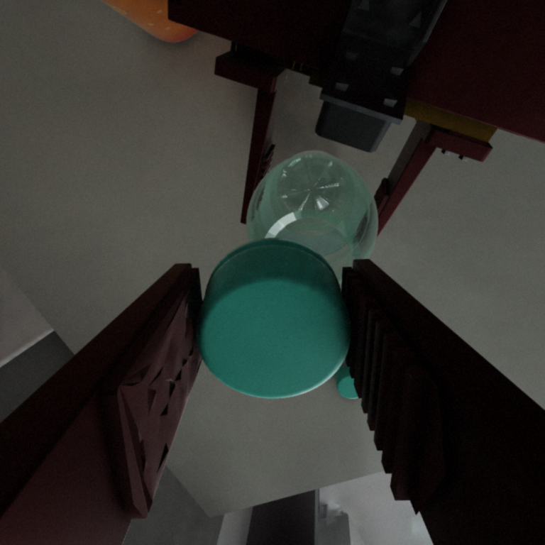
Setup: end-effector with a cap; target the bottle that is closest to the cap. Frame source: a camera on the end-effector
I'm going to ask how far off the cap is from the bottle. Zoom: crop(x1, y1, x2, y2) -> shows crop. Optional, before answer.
crop(180, 170, 430, 420)
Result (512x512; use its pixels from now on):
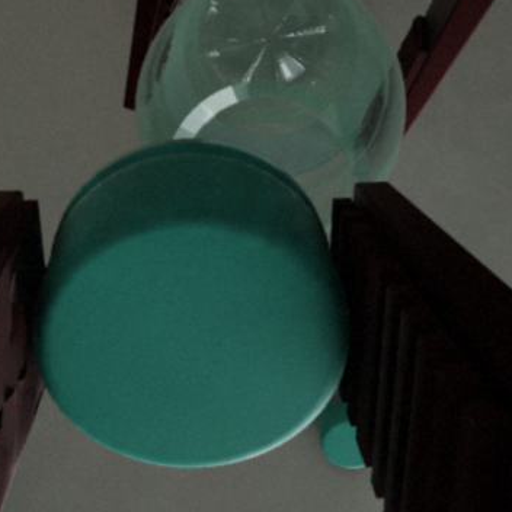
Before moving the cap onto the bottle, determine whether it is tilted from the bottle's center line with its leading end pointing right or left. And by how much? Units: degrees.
8° left
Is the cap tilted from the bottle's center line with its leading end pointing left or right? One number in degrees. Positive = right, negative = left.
-8
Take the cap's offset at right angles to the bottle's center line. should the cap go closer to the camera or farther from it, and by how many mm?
closer to the camera, 1 mm
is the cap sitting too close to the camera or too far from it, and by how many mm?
too far from the camera, 1 mm
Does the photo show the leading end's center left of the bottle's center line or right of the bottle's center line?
Left
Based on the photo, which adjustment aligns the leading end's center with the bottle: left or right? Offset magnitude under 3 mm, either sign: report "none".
Right
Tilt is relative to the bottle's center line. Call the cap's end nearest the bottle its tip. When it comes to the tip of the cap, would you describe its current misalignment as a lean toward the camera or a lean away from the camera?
Toward
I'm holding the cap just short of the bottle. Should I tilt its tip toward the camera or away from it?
Away from the camera.
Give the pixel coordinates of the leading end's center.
[190, 267]
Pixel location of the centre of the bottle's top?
[264, 183]
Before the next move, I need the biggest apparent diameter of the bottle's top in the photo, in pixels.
205
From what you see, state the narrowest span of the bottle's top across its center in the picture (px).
193
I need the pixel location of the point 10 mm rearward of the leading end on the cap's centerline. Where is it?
[191, 314]
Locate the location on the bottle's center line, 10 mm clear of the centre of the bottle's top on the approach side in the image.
[264, 204]
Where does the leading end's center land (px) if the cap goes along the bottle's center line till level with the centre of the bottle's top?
[212, 182]
